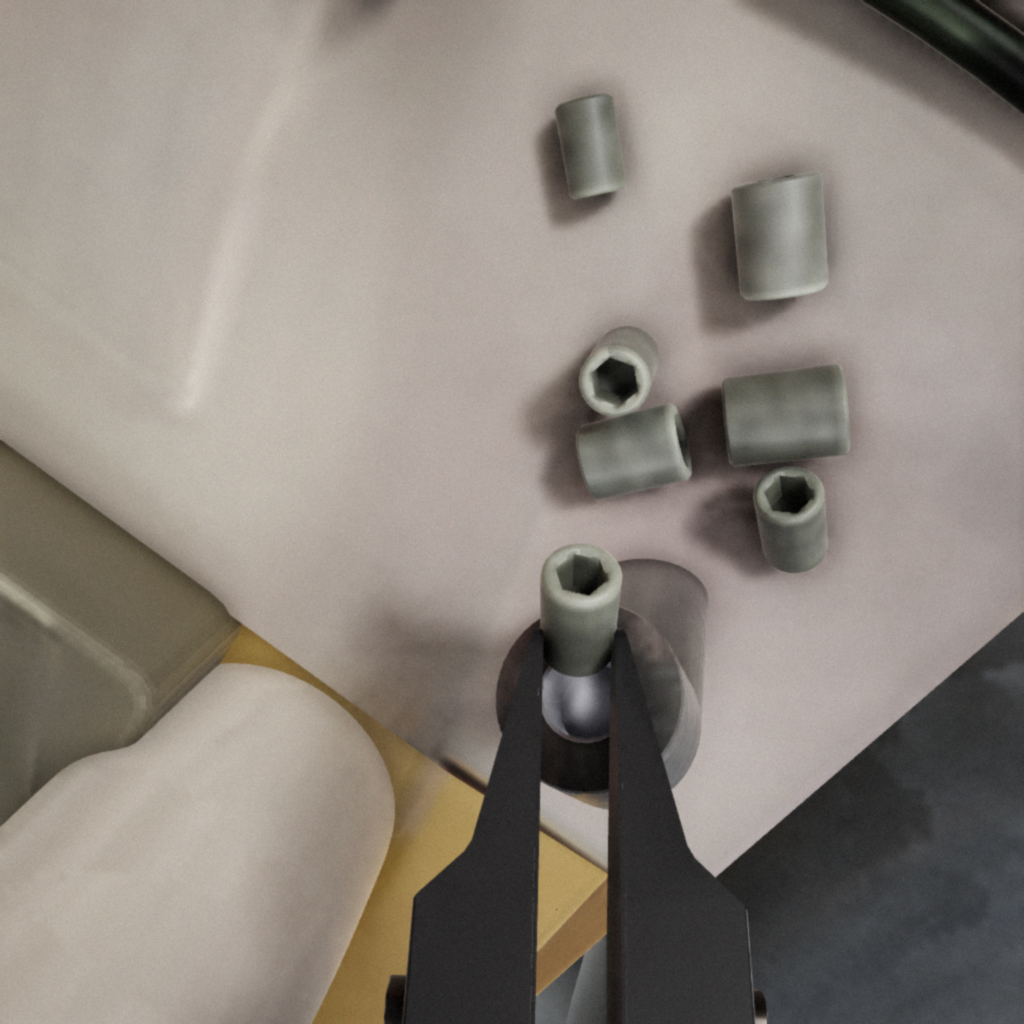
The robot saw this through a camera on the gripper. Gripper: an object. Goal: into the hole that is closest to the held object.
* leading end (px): [577, 647]
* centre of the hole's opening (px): [586, 693]
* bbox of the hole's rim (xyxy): [542, 649, 630, 738]
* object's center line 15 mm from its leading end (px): [580, 580]
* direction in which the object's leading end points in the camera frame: [0.02, 0.66, 0.75]
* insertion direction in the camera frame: [0.29, 0.38, 0.88]
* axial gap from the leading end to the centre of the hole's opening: 6.6 mm
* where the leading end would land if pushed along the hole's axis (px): [587, 659]
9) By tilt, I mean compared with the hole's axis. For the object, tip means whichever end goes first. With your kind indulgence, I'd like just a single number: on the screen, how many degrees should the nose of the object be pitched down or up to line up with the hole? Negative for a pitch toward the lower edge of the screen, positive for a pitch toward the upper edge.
+17.2°
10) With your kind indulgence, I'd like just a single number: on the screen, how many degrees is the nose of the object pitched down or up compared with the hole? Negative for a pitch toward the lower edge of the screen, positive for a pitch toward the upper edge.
-17.2°
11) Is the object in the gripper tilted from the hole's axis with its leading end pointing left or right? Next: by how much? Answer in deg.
left, 14.8°
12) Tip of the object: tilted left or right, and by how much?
Left by 14.8°
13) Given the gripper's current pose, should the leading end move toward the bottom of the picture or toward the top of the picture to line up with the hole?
down
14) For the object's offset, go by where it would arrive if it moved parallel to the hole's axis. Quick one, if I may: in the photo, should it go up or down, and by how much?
Down, 4.7 mm
